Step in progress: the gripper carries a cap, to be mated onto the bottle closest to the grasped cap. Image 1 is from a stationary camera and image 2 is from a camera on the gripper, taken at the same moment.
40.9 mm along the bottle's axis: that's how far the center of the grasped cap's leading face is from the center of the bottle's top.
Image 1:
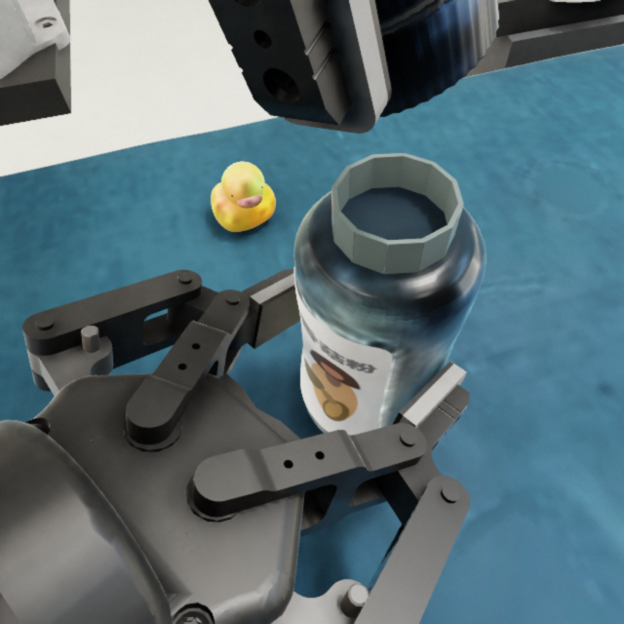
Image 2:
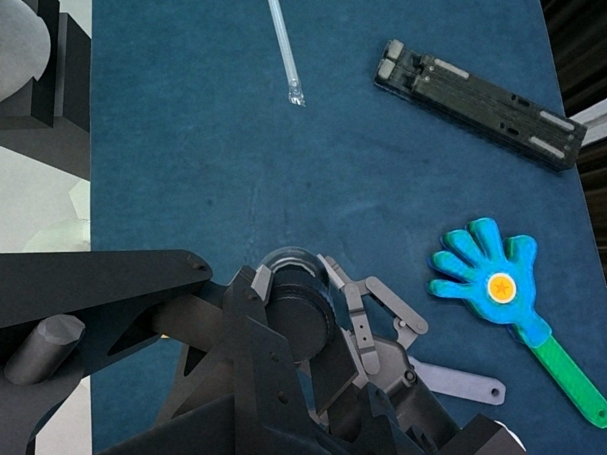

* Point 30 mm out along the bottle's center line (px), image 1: (411,95)
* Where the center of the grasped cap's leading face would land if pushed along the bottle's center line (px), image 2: (291,296)
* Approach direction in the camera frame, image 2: [-0.05, 0.13, 0.99]
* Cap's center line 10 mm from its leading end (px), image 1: (379,4)
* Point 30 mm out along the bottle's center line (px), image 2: (292,294)
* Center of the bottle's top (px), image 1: (396,194)
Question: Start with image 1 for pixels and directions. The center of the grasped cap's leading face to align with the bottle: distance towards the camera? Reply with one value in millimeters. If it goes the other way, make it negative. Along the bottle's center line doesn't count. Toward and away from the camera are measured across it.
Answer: -1.9
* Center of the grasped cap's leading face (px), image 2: (292,307)
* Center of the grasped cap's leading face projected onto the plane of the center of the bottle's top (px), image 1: (377,198)
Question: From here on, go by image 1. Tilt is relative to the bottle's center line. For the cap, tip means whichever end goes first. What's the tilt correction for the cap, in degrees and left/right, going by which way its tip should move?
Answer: 20° left
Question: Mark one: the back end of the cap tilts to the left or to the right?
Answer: left
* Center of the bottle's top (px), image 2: (291,288)
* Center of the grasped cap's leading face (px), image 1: (393,51)
